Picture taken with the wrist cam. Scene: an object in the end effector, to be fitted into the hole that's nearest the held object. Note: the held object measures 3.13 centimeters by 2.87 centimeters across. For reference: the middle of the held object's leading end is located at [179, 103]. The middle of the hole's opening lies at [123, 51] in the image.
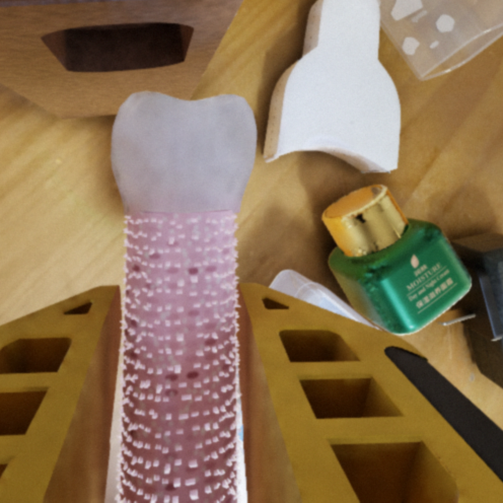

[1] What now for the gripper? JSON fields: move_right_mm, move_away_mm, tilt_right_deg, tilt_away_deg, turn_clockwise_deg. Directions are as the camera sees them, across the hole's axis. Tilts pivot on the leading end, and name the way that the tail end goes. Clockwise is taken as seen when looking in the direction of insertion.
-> {"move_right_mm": -11.3, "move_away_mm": -1.4, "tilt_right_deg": 7, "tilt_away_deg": -1, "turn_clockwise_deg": -3}
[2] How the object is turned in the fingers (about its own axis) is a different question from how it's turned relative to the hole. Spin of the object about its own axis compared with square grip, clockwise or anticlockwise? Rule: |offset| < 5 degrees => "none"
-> Clockwise
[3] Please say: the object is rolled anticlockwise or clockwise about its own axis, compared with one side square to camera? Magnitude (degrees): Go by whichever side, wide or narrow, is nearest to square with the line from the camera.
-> Clockwise, 7.6 degrees
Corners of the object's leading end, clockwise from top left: [128, 87], [249, 92], [213, 113], [128, 111]
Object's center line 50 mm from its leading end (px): [177, 339]
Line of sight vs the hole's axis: 71.9 degrees
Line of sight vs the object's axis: 80.8 degrees
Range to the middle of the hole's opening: 8.7 cm
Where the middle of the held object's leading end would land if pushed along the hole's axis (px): [173, 49]
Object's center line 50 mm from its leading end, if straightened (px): [206, 338]
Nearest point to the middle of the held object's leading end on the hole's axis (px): [129, 107]
